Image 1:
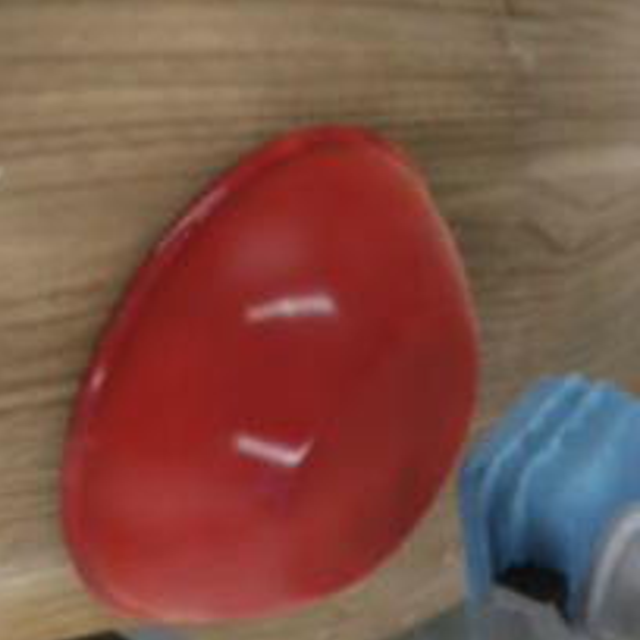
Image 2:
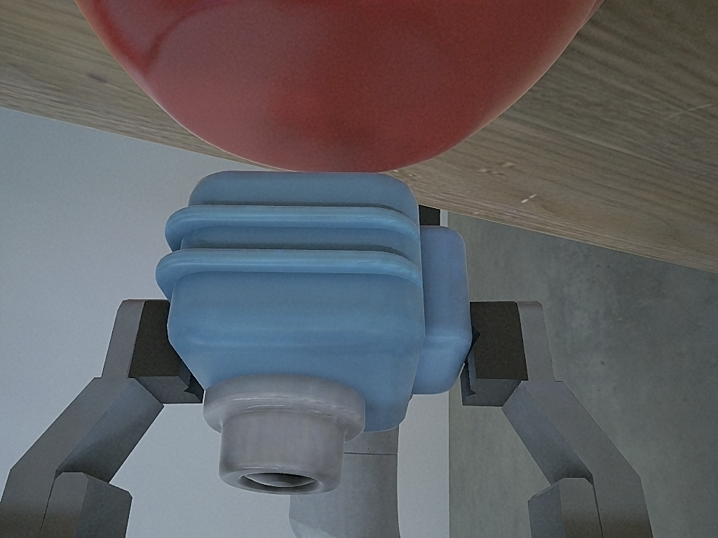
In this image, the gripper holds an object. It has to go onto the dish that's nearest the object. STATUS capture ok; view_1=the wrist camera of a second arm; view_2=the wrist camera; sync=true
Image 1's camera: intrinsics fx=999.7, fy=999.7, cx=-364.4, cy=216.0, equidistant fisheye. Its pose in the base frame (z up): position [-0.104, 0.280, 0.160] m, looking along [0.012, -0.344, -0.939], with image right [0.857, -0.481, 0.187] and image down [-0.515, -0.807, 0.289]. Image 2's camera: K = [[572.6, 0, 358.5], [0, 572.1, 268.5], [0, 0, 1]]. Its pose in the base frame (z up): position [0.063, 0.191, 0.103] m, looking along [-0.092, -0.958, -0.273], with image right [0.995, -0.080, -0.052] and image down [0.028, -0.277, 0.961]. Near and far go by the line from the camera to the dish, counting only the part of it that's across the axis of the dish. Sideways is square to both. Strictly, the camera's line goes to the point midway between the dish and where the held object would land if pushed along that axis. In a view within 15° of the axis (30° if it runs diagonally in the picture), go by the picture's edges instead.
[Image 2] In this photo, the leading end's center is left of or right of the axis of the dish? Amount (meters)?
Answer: Right, 0.0013 m
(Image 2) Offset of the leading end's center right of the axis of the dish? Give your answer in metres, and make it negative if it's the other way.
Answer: 0.0013
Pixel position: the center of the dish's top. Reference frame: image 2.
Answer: x=319, y=107
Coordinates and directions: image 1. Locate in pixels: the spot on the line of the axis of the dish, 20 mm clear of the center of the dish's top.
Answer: x=440, y=497
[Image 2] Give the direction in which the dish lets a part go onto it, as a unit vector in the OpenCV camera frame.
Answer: [0.05, -0.96, 0.27]
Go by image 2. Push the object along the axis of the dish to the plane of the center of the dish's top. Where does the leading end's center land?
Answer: x=325, y=91
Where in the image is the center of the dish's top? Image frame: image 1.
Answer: x=390, y=463
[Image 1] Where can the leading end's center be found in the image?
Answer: x=508, y=511
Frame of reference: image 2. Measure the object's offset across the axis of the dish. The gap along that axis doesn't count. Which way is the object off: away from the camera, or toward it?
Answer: toward
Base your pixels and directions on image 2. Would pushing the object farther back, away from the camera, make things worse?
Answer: No
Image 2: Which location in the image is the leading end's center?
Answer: x=313, y=248
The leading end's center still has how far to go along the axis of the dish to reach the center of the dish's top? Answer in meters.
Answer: 0.0419 m
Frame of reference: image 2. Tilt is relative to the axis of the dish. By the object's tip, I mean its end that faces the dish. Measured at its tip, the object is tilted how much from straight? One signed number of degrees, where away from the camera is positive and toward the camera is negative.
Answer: +14.6°
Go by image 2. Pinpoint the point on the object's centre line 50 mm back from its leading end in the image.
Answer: x=299, y=469
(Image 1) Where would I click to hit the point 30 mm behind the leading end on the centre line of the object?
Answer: x=600, y=545
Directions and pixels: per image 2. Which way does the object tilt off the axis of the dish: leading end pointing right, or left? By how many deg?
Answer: Left, 0.6°
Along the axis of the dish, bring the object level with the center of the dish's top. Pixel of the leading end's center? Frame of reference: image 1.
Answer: x=395, y=438
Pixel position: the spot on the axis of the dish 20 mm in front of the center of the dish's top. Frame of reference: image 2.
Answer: x=313, y=176
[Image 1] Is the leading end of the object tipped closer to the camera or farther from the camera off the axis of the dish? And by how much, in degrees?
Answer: Farther, 10.2°
